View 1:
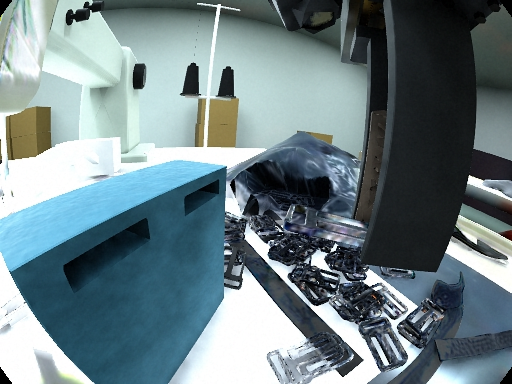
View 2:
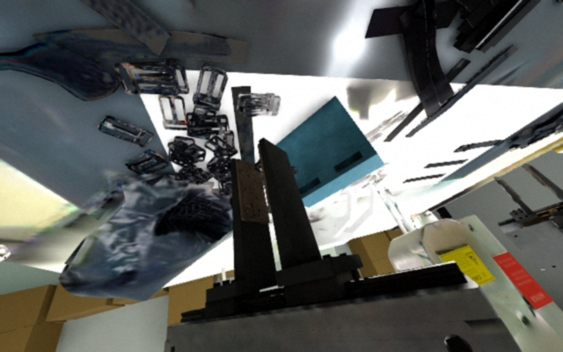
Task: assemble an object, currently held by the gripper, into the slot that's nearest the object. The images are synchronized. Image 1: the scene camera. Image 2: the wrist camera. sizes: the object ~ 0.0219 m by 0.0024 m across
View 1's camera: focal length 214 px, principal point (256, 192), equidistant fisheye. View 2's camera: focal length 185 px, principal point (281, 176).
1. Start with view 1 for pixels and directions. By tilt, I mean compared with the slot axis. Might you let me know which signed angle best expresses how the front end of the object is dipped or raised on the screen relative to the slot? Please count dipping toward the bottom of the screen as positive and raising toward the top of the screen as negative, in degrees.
-3.8°
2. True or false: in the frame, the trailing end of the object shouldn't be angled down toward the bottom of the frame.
True
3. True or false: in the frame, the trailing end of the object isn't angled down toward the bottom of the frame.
False
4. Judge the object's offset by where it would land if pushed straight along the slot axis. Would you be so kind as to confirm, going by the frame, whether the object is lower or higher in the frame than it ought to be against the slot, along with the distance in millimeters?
Lower, 1 mm
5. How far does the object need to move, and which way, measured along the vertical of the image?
1 mm toward the top
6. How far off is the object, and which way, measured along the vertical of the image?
1 mm toward the bottom
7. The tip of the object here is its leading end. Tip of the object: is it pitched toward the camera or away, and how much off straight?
Toward, 2.2°
